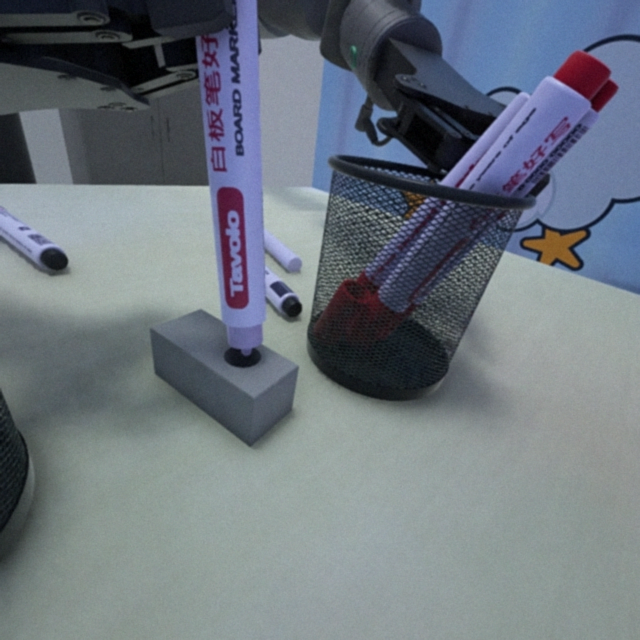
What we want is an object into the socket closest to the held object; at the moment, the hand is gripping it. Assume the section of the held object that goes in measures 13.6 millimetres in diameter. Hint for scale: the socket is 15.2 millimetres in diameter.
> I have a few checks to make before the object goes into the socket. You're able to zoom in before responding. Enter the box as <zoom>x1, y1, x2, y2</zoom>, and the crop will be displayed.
<zoom>160, 240, 330, 410</zoom>
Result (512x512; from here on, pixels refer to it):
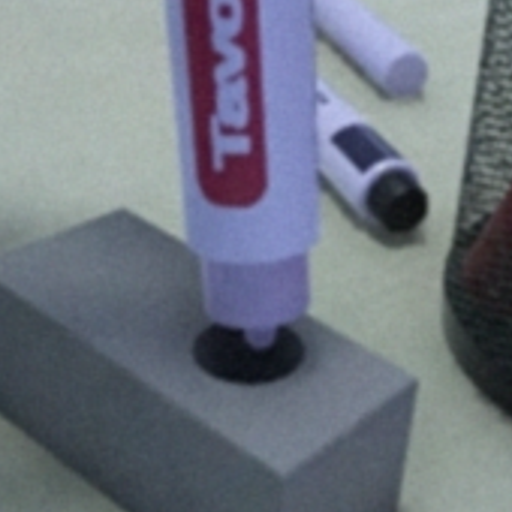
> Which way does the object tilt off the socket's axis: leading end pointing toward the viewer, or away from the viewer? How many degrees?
7° toward
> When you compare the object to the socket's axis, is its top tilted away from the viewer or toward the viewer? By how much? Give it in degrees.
7° away
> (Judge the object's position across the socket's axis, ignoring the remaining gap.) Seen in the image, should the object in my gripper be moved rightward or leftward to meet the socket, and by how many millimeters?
Leftward, 1.5 mm
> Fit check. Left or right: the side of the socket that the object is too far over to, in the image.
Right
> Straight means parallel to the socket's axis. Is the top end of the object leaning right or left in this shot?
Left.
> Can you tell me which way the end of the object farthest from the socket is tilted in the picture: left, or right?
Left
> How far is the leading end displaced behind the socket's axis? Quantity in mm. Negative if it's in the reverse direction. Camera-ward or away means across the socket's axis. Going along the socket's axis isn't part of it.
-1.1
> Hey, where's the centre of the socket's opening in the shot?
(249, 349)
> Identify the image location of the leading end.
(261, 346)
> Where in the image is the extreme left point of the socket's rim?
(191, 347)
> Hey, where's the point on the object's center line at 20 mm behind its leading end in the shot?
(252, 210)
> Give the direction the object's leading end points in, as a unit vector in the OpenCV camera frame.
[-0.04, 0.91, 0.41]
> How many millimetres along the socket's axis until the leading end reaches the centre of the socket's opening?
1.4 mm
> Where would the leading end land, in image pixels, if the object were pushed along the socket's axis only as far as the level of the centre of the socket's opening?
(260, 354)
